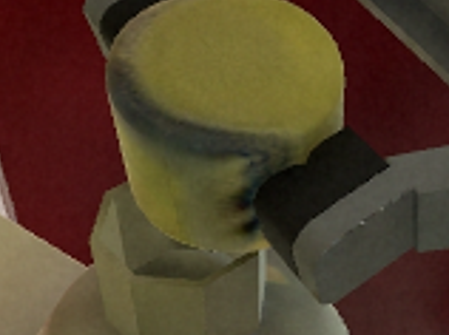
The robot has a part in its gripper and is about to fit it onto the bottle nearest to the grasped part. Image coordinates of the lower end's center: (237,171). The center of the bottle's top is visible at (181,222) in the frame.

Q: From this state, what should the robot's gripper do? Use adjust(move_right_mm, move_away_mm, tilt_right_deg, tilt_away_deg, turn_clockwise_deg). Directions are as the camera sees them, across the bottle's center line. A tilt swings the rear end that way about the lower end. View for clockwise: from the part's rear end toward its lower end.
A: adjust(-9.3, -5.5, 2, 7, 0)
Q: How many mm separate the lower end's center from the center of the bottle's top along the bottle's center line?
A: 5.9 mm
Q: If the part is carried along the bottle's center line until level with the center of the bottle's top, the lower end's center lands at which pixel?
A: (237,196)
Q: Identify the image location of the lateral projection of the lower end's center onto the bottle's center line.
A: (179,197)
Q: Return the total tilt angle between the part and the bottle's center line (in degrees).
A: 7.5
